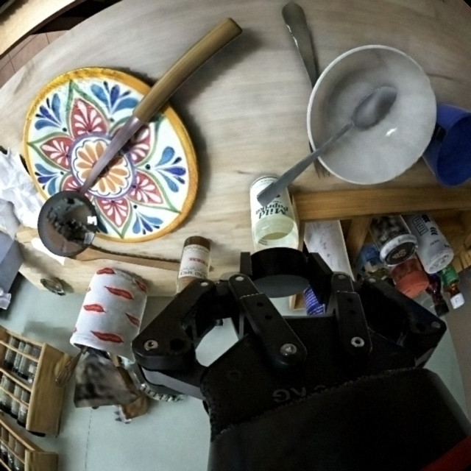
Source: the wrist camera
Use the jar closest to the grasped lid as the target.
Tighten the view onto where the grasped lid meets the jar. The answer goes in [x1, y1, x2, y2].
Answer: [180, 150, 350, 320]
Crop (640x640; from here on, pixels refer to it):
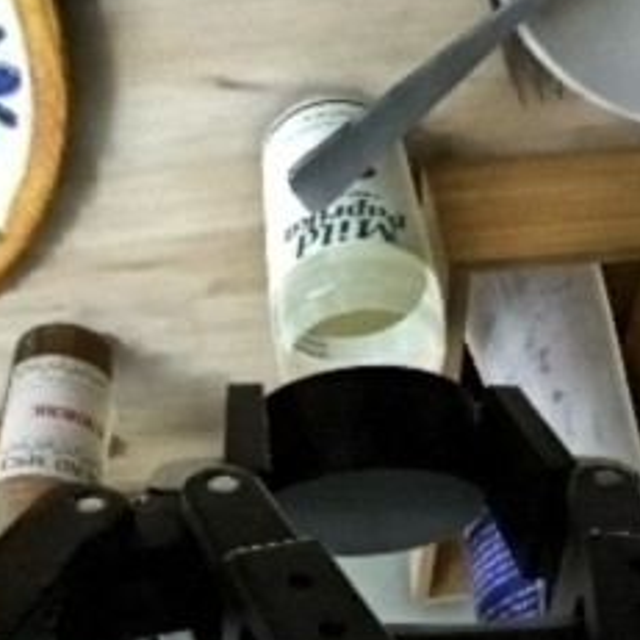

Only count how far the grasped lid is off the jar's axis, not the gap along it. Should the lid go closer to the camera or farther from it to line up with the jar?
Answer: Farther

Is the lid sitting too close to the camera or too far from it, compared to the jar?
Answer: Too close

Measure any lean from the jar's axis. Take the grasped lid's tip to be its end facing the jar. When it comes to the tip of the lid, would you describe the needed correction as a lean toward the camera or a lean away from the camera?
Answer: Away

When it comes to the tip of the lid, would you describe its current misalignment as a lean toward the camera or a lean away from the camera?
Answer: Toward

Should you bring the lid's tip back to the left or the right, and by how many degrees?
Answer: The left, 2°

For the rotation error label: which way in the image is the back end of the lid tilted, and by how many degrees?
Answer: Left, 2°

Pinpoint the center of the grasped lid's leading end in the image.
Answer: (361, 425)

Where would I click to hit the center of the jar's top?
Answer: (363, 362)

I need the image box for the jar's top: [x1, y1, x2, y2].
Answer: [279, 304, 446, 412]

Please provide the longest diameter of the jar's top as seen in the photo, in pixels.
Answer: 168

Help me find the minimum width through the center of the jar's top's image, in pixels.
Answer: 107

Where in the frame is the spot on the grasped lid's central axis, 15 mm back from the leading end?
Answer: (366, 491)

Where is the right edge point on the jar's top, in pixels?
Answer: (446, 351)

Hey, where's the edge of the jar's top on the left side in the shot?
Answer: (279, 373)

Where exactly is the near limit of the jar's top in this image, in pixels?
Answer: (356, 305)

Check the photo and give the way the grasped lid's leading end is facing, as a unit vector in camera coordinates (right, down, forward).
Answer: [0.02, -0.82, 0.57]

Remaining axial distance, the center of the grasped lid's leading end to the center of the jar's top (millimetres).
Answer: 37.0 mm

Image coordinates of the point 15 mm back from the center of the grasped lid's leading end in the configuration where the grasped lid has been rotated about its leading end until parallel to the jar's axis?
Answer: (368, 486)

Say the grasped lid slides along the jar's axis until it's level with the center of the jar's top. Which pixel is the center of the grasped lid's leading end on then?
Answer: (345, 298)

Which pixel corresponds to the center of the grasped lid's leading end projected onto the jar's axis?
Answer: (378, 484)
